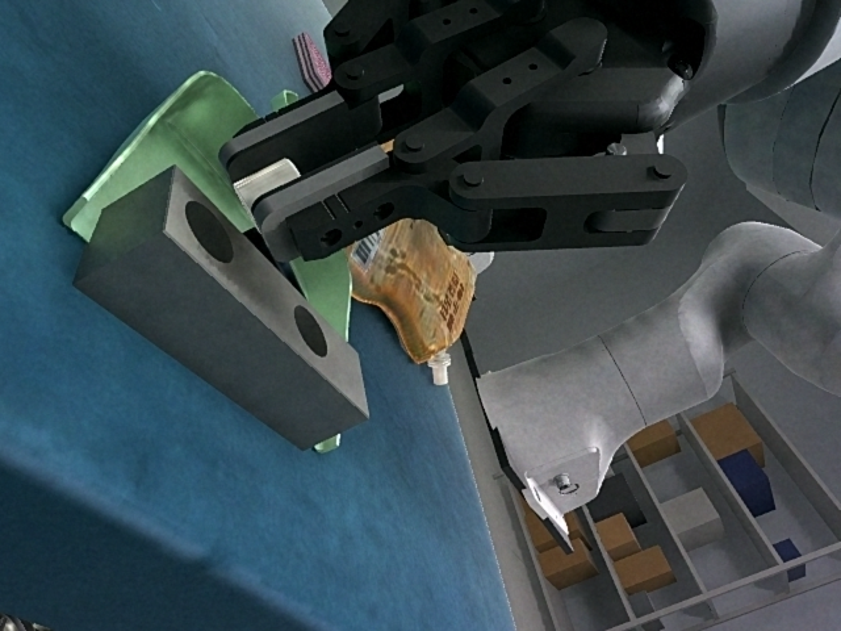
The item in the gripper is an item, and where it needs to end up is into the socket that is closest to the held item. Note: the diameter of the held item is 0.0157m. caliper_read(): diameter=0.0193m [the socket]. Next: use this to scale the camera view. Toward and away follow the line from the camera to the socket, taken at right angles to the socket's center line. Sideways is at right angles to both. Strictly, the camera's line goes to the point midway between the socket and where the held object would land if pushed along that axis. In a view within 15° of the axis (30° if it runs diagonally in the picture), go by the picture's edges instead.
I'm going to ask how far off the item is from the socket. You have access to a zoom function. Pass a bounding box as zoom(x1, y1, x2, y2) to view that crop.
zoom(130, 170, 290, 330)
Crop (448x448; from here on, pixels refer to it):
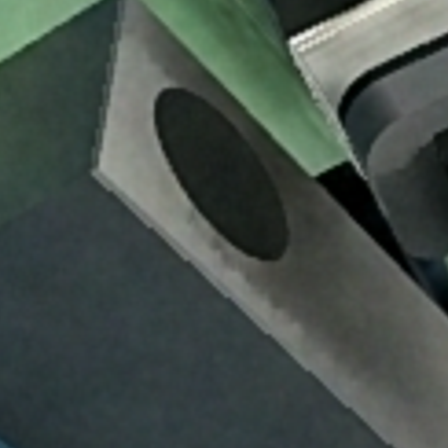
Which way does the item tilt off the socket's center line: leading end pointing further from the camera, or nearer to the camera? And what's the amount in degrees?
Nearer, 23°
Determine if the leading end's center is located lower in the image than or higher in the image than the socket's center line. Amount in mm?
Lower, 0.3 mm
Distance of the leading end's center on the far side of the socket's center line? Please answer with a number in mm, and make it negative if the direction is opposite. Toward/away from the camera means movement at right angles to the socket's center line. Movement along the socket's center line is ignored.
+0.5
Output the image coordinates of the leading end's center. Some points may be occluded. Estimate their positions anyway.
(329, 116)
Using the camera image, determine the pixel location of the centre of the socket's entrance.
(224, 174)
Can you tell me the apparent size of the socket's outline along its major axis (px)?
207 px
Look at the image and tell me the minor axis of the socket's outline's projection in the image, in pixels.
81 px
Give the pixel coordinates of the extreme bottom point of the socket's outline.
(281, 258)
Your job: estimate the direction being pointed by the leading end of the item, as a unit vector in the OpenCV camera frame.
[-0.84, 0.50, -0.21]
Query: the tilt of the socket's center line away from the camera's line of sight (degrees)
66°
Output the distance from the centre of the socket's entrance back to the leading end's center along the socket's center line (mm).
12.3 mm
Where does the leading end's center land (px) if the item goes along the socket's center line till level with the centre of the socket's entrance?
(227, 176)
